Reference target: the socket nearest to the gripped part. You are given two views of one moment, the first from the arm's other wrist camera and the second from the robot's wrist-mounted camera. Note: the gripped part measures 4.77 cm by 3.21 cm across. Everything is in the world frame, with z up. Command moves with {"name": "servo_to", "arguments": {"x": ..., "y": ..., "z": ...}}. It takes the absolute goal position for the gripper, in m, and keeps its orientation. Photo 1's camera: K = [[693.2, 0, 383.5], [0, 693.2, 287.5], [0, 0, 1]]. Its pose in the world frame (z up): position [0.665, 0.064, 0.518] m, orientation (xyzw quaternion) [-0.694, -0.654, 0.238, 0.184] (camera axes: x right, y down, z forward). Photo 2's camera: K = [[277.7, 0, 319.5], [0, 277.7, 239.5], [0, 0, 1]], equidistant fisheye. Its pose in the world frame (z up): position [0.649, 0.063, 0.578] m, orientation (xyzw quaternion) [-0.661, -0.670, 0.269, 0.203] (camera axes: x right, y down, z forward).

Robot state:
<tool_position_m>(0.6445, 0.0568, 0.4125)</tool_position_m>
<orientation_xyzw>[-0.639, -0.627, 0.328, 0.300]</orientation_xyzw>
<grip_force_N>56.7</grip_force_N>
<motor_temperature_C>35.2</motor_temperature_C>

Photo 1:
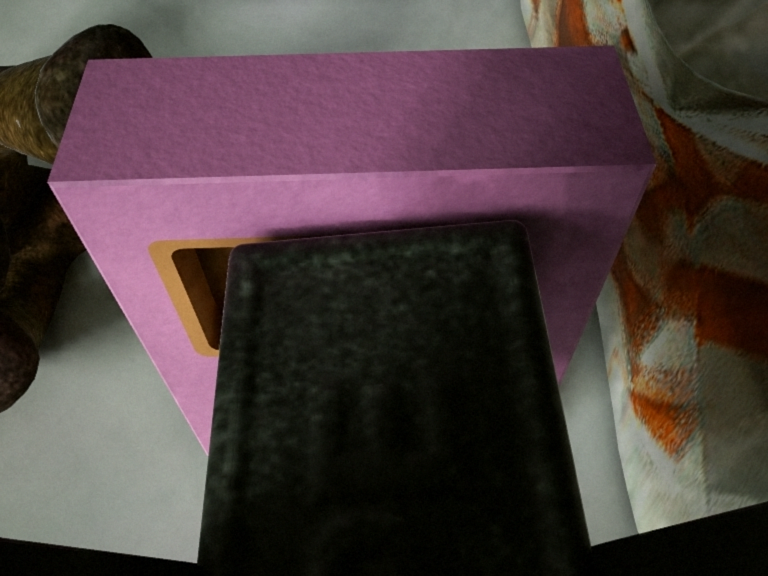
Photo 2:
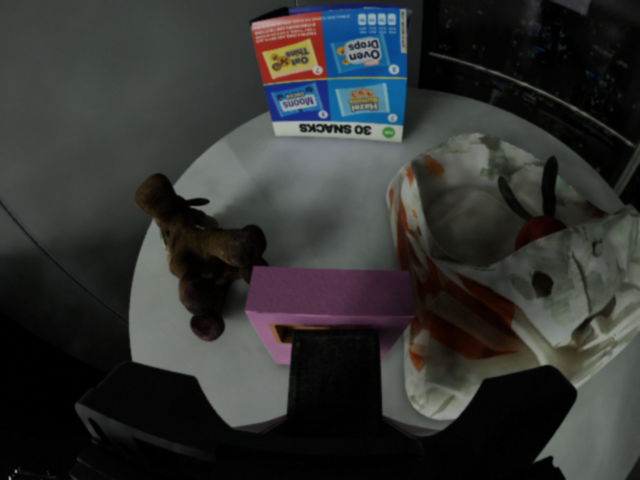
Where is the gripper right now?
(0.6445, 0.0568, 0.4125)
